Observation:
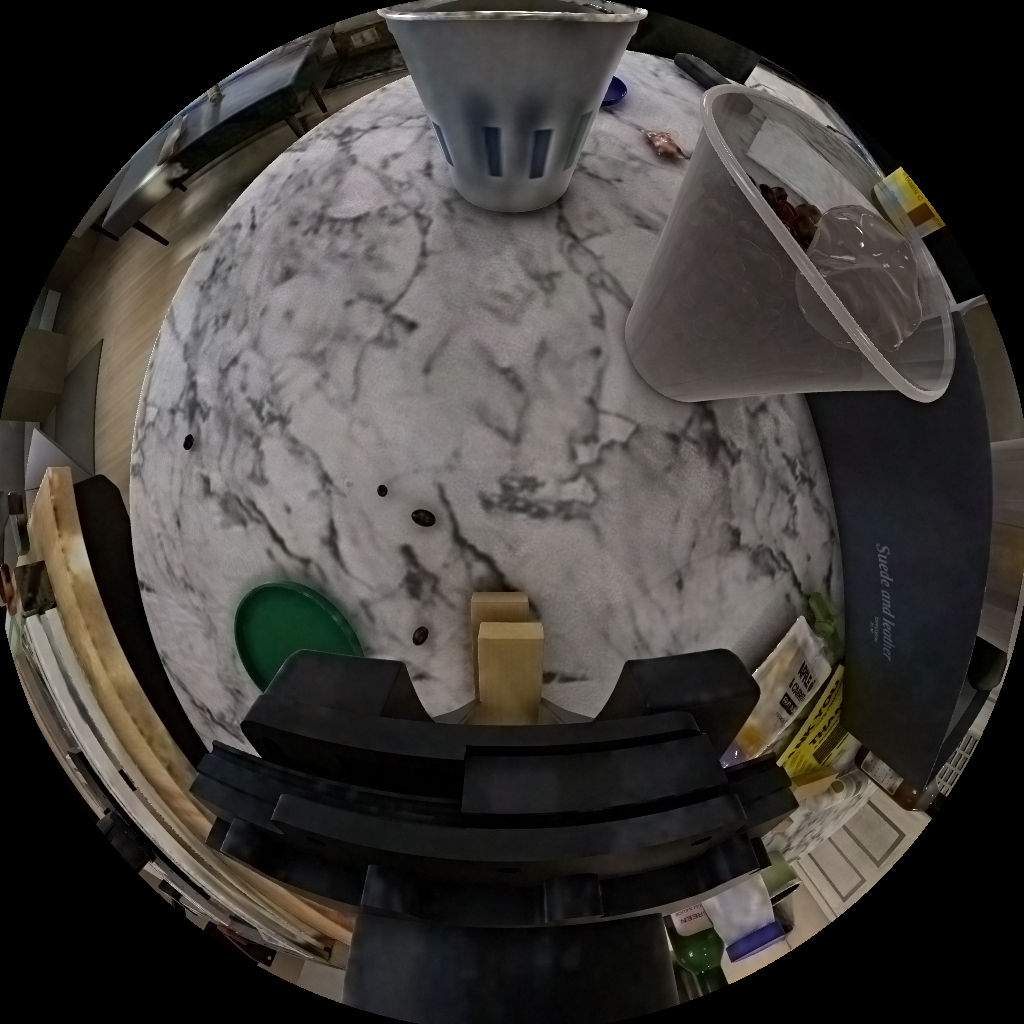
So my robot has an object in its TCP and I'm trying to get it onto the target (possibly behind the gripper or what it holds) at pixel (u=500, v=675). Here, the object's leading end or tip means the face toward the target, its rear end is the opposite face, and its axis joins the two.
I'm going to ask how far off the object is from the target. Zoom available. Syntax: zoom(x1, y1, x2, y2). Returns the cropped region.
zoom(340, 560, 610, 830)
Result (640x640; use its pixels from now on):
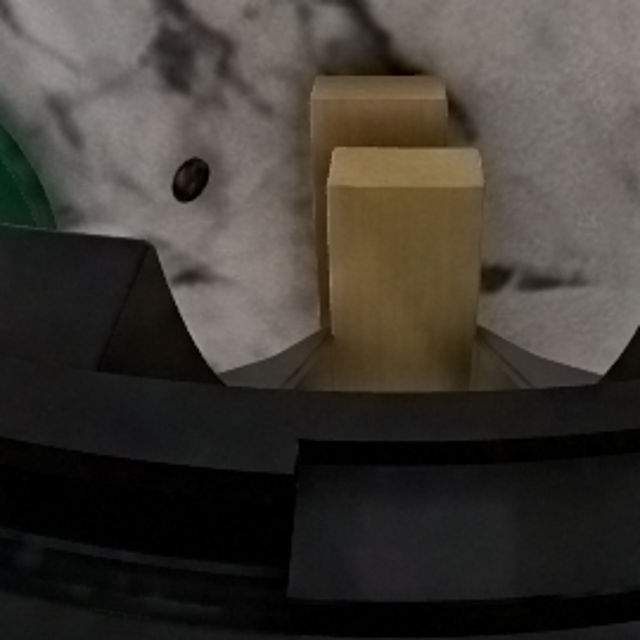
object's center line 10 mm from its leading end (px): (403, 348)
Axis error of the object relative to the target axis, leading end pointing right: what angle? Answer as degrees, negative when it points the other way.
0.9
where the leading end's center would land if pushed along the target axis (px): (403, 297)
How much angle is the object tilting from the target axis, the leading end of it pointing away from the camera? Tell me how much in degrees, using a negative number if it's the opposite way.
-2.9
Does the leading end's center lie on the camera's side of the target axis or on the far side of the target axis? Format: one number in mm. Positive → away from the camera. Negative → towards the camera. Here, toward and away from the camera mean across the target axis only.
5.5
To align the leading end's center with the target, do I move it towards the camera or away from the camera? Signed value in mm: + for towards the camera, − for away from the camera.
5.5
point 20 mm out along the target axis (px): (379, 332)
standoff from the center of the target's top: 7.0 mm
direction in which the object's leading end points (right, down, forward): [0.00, -0.14, 0.99]
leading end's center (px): (403, 316)
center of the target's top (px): (380, 274)
